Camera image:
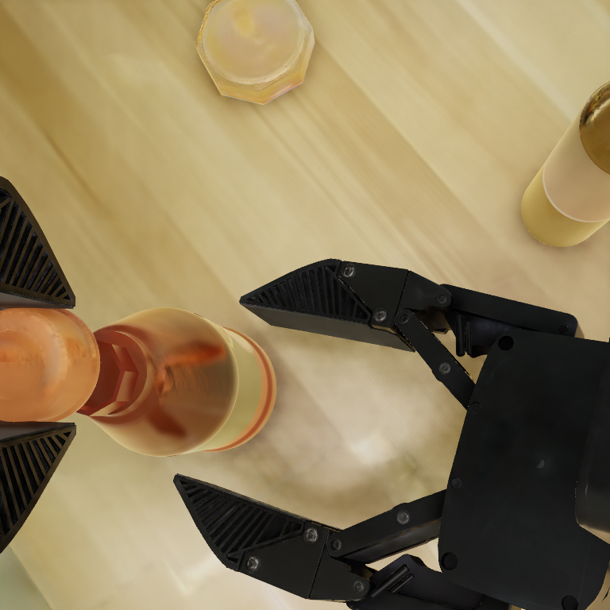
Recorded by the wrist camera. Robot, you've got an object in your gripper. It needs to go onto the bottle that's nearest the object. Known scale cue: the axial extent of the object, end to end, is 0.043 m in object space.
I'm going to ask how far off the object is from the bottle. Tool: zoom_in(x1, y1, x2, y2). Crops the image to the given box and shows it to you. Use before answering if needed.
zoom_in(0, 230, 220, 450)
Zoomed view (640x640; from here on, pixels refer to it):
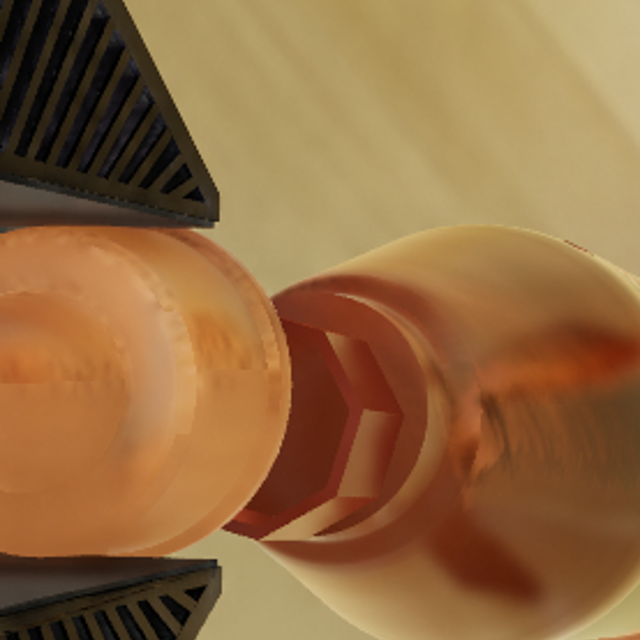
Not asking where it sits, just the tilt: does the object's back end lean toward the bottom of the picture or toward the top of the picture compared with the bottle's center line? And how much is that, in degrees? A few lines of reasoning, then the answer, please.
Leading end at (129,388)
20 mm back along its center line: (18,389)
If it were straight, that would be at (25,373)
The difference has a component of 16.9 px toward the bottom of the picture
At about 11.89 px/mm, that's 16.9 / 11.89 = 1.4 mm
Its back end leans asin(1.4 / 20) = 4° that way, so its leading end points toward the top of the picture
Answer: 4° down
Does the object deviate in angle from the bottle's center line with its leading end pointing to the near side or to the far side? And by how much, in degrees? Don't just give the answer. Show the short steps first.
If it were straight, the object would be seen about 25° from end-on
It's seen about 26° from end-on
Its back end leans 26 - 25 = 1° to the far side, so its leading end points to the near side
Answer: 1° to the near side
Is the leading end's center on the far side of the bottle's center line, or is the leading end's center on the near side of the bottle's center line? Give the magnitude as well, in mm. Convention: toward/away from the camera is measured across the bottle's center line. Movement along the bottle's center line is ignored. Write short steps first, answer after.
Leading end at (129,388), bottle at (249,423)
Gap along the axis ≈ 28.9 mm
Pushed straight on, it lands at (249,405)
Its miss has a component of 3.6 px to the far side
Scale that way ≈ 8.93 px/mm
Offset = 3.6 / 8.93 = 0.4 mm
Answer: 0.4 mm to the far side
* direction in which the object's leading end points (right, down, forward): [0.12, 0.07, 0.99]
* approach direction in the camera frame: [0.09, 0.14, 0.99]
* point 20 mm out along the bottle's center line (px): (170,413)
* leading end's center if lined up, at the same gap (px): (130,408)
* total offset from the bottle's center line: 1.9 mm
